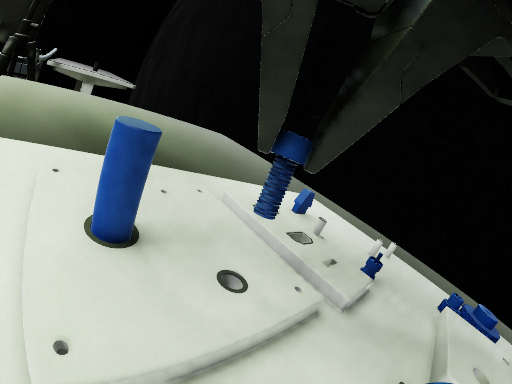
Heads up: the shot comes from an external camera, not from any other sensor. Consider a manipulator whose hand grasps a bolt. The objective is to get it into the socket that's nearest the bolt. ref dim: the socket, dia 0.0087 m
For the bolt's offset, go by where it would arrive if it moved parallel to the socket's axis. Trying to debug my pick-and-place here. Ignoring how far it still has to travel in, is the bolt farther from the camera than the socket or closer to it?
Farther
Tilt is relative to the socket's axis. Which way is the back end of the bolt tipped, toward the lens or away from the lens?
Away from the lens
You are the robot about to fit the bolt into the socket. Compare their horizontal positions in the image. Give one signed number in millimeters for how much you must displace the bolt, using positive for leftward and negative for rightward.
-1 mm
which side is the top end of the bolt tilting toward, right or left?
left
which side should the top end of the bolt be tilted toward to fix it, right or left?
right
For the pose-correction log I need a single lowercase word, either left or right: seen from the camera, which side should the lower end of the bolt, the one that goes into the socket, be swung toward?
left
